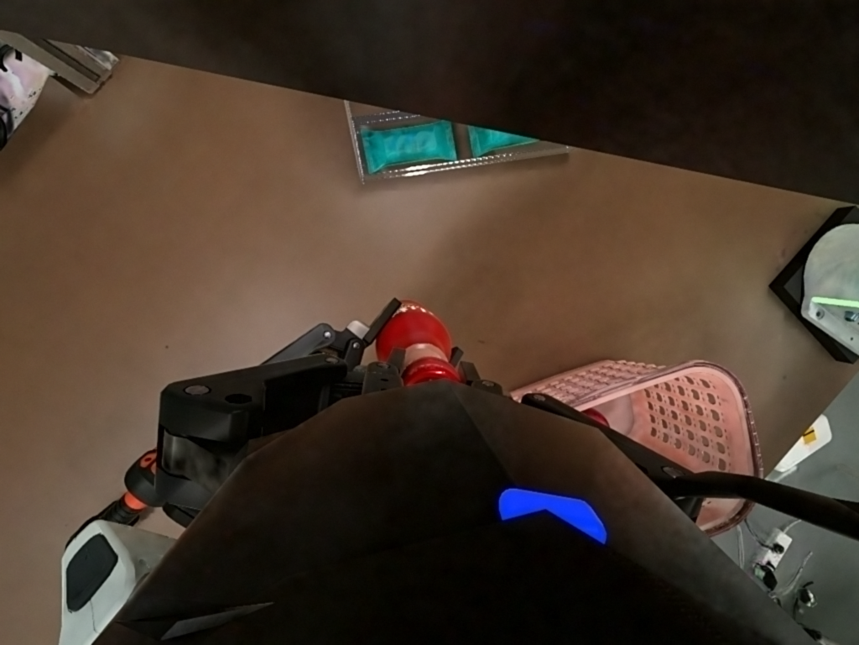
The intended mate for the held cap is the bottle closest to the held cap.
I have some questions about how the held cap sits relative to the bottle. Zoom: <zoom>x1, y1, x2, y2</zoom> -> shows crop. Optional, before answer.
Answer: <zoom>380, 330, 490, 440</zoom>
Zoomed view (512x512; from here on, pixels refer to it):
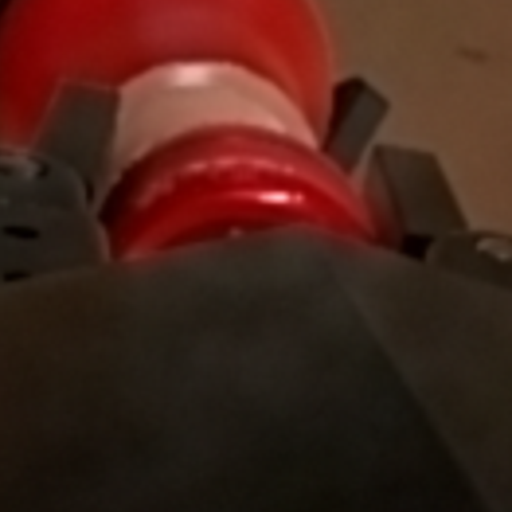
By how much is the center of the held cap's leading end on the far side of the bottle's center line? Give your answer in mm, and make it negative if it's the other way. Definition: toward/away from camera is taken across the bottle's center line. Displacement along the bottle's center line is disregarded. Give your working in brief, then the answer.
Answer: Leading end at (232, 261), bottle at (214, 232)
Gap along the axis ≈ 8.8 mm
Pushed straight on, it lands at (222, 235)
Its miss has a component of 5.2 px farther from the camera
Scale that way ≈ 9.31 px/mm
Offset = 5.2 / 9.31 = 0.6 mm
=> 0.6
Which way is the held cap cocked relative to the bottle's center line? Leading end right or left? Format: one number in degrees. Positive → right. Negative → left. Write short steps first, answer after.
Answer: Leading end at (232, 261)
10 mm back along its center line: (234, 294)
If it were straight, that would be at (244, 294)
The difference has a component of 9.7 px left
At about 10.83 px/mm, that's 9.7 / 10.83 = 0.9 mm
Its tail end leans asin(0.9 / 10) = 5° that way, so its leading end points right
=> 5
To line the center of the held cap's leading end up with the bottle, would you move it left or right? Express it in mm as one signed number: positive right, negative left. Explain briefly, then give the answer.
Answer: Leading end at (232, 261), bottle at (214, 232)
Gap along the axis ≈ 8.8 mm
Pushed straight on, it lands at (222, 235)
Its miss has a component of 6.5 px right
Scale that way ≈ 9.69 px/mm
Offset = 6.5 / 9.69 = 0.7 mm
=> -0.7
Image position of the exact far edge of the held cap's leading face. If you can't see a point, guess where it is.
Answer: (277, 390)
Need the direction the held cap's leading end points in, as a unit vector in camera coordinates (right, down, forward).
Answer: [-0.02, -0.14, 0.99]
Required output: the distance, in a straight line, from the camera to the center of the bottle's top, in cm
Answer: 17.8 cm
